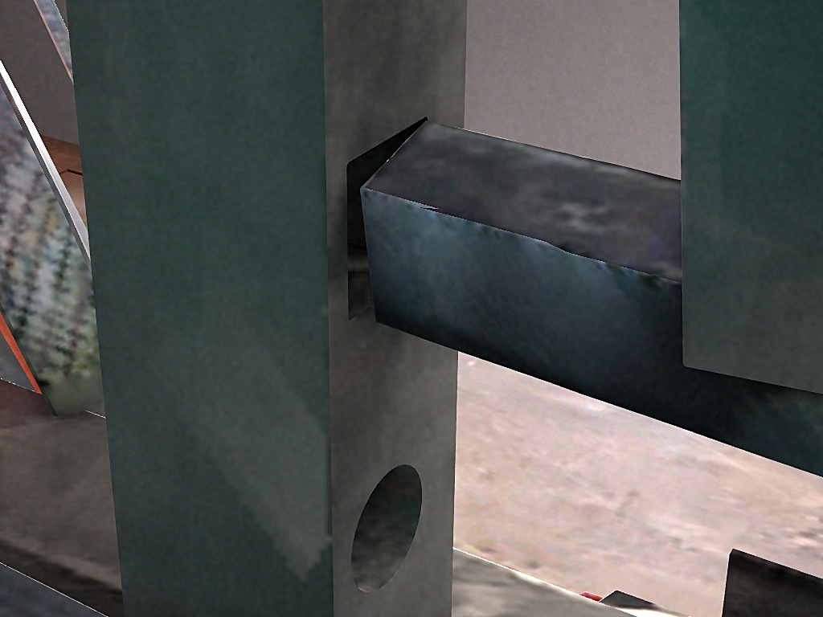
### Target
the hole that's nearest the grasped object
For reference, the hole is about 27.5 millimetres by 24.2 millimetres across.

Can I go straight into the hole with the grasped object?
Not yet. Turn the grasped object 12 degrees clockwise, as seen from its back end. Then guide it straight in.
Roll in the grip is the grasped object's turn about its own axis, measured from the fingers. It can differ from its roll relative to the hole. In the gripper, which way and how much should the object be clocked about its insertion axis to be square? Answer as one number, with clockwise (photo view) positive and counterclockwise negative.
12°
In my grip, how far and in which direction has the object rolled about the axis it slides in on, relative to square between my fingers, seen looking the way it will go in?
12° counterclockwise
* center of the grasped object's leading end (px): (397, 221)
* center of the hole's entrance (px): (388, 217)
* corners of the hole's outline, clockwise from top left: (346, 163), (427, 115), (425, 265), (348, 321)
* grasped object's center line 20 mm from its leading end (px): (506, 252)
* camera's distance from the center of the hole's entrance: 25.9 cm
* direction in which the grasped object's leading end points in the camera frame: [-0.85, -0.27, 0.44]
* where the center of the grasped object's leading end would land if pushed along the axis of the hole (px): (387, 218)
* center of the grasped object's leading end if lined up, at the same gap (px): (398, 220)
